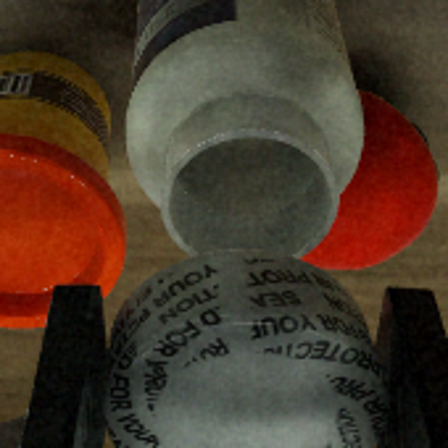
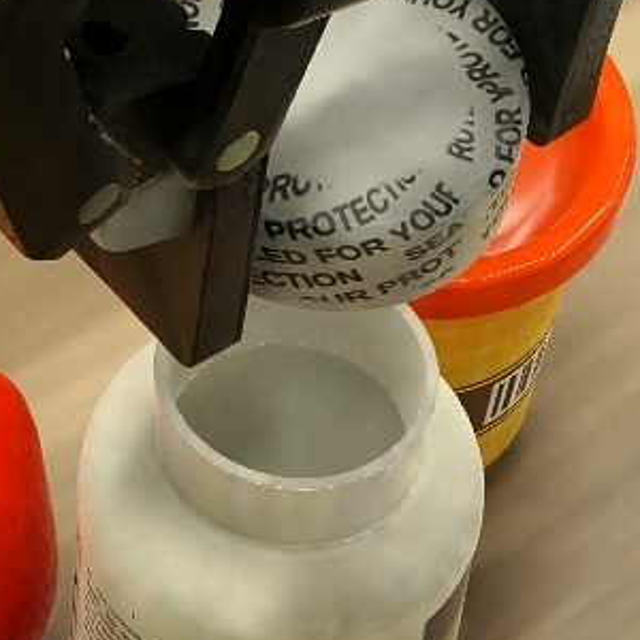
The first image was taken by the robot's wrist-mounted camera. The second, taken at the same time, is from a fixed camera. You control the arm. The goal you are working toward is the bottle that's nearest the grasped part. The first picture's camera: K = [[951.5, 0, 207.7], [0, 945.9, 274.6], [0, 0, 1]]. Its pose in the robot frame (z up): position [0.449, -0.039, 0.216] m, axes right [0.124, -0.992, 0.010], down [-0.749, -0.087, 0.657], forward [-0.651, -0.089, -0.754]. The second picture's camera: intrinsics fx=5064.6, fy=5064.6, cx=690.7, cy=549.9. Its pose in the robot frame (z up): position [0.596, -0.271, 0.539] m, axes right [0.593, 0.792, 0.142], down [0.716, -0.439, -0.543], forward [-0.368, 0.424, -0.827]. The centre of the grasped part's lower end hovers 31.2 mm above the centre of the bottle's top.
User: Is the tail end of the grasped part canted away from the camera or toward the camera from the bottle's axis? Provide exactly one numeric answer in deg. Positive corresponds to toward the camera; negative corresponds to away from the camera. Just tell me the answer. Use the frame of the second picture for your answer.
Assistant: 2
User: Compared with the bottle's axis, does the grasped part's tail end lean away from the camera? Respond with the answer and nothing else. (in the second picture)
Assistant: No
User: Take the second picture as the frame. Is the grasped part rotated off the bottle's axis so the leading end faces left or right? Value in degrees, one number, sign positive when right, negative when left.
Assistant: 0
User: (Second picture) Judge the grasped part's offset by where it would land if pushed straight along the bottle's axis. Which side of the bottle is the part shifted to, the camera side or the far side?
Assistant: The far side, 4.0 mm.
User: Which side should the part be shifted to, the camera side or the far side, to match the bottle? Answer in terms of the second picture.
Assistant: The camera side, 4.0 mm.
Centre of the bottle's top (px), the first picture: (249, 205)
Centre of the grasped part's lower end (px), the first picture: (236, 339)
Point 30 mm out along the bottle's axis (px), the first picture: (258, 323)
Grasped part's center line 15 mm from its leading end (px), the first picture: (241, 413)
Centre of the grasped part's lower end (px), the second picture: (329, 170)
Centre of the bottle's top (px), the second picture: (297, 370)
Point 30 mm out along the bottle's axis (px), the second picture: (319, 207)
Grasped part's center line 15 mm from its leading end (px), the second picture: (340, 85)
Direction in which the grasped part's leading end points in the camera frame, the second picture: [-0.14, 0.52, 0.84]
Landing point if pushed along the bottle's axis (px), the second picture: (306, 341)
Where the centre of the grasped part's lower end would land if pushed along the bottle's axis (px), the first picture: (230, 216)
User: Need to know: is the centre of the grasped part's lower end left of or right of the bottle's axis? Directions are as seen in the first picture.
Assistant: Left
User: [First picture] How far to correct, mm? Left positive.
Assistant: -3.5 mm
